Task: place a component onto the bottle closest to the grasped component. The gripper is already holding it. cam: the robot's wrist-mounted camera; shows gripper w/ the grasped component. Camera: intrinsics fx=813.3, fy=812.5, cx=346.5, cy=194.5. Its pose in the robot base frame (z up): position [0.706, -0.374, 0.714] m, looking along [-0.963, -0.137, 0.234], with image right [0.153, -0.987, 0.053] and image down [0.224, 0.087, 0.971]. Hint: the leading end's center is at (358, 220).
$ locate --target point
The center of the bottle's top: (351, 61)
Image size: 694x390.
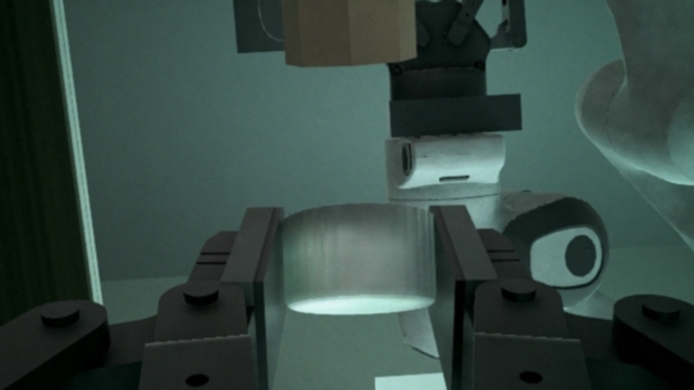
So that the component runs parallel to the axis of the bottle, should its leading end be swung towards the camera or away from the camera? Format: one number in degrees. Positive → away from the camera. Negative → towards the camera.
-28
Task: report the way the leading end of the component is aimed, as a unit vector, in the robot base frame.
[-0.46, -0.09, -0.88]
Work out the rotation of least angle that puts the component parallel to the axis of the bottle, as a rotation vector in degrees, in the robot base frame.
[5, -27, 0]
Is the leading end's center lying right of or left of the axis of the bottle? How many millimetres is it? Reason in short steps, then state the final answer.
Leading end at (358, 220), bottle at (351, 61)
Gap along the axis ≈ 29.9 mm
Pushed straight on, it lands at (350, 61)
Its miss has a component of 1.5 px left
Scale that way ≈ 5.54 px/mm
Offset = 1.5 / 5.54 = 0.3 mm
=> left, 0.3 mm
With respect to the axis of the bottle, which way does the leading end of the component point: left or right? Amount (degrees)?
right, 1°
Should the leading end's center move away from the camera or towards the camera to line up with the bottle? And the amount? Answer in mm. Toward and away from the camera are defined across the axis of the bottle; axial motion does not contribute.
Hard to tell from this view: somewhere between 2.0 mm towards and 10.0 mm away. I'd look again from closer, or from another side.
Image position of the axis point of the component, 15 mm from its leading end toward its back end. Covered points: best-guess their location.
(361, 299)
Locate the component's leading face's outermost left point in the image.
(282, 223)
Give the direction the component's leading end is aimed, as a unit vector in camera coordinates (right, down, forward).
[-0.03, -0.97, 0.25]
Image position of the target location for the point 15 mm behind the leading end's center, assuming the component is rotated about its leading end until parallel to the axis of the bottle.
(362, 294)
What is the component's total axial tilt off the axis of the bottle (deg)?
28°
